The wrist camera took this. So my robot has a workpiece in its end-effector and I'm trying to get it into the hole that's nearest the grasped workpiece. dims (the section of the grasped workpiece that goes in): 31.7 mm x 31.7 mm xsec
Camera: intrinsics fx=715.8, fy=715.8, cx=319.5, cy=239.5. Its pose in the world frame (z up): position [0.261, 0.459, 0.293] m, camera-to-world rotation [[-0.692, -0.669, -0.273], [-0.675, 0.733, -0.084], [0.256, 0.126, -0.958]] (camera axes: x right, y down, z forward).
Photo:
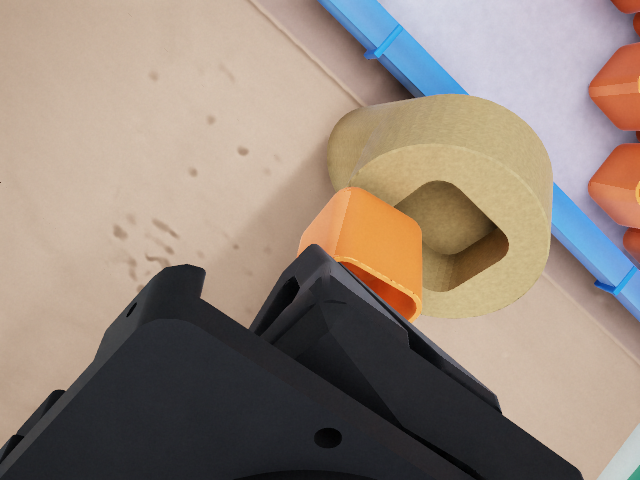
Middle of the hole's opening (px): (438, 239)
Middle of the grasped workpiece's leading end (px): (360, 234)
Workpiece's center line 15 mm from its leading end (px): (357, 265)
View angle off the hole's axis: 37 deg
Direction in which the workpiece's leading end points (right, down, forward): [0.12, -0.61, 0.78]
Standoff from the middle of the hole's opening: 3 mm
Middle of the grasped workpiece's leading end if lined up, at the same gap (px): (436, 245)
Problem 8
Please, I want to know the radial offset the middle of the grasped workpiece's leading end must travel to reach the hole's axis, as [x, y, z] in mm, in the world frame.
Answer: [-16.7, -12.7, 12.0]
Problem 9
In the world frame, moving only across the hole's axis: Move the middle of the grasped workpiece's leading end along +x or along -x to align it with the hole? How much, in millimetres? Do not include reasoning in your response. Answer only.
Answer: -x, 17 mm
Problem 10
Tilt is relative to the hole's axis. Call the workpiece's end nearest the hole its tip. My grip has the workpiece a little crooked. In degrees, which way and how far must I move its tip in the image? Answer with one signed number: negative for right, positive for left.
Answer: -9°
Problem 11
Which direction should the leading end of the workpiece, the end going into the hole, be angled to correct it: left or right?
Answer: right
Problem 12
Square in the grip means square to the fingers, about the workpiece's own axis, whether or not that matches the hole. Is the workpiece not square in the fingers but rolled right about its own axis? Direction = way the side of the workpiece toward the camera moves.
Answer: No
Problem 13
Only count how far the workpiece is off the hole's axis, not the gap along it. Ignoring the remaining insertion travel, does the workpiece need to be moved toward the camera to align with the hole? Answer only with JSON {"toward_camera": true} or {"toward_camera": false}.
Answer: {"toward_camera": true}
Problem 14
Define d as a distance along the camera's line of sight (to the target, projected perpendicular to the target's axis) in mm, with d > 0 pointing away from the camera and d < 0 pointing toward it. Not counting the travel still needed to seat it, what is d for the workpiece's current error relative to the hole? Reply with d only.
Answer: 5
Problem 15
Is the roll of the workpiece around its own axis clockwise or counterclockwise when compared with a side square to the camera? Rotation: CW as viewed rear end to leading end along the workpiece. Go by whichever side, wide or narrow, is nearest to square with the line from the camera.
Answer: Clockwise
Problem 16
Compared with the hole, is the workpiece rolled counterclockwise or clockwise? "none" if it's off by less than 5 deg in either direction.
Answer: Counterclockwise
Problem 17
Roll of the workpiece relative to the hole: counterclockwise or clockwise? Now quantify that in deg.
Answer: Counterclockwise, 9 deg
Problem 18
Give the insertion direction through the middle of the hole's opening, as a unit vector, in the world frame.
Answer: [-0.02, -0.67, -0.74]
